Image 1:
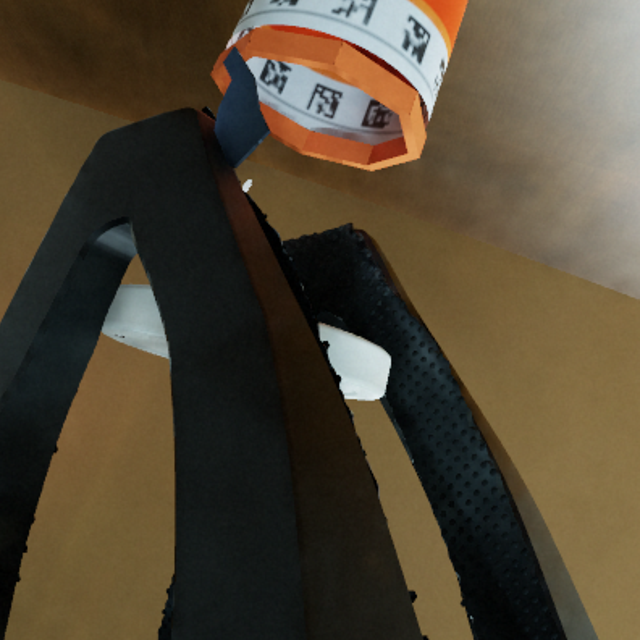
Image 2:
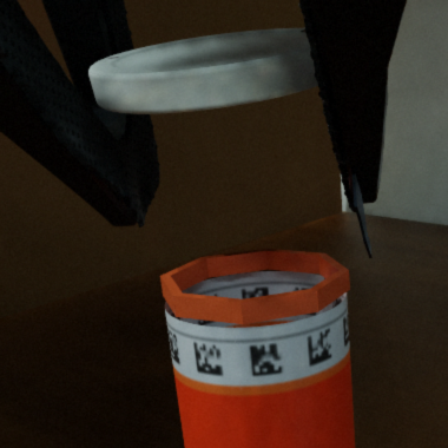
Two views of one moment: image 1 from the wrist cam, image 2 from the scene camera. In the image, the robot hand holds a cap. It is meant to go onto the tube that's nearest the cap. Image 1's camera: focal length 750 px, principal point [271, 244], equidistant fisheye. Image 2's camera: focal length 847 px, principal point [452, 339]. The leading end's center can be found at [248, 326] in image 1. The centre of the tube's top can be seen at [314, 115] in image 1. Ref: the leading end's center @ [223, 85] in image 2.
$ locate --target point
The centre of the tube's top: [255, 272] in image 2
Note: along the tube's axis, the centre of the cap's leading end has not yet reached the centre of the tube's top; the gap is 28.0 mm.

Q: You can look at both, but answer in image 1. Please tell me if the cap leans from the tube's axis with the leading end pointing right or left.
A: Left

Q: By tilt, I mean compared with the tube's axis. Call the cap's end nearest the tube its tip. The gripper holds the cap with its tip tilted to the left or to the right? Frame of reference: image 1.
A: The tip is tilted to the left.

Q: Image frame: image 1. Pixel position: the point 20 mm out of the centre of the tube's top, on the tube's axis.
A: [256, 257]

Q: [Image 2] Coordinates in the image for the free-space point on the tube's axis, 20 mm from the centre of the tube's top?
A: [242, 141]

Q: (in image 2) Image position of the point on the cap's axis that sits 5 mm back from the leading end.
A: [215, 48]

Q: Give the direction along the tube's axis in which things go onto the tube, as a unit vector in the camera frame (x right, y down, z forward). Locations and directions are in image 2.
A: [0.01, 0.93, 0.36]

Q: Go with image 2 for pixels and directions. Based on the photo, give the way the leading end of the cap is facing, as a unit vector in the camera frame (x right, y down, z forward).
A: [0.10, 0.88, 0.46]

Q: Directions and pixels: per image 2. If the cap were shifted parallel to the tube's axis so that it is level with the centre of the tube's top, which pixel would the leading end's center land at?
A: [243, 275]

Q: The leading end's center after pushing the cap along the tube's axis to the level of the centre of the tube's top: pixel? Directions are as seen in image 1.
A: [330, 121]

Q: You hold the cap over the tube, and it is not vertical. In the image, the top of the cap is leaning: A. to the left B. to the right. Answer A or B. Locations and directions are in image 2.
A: A
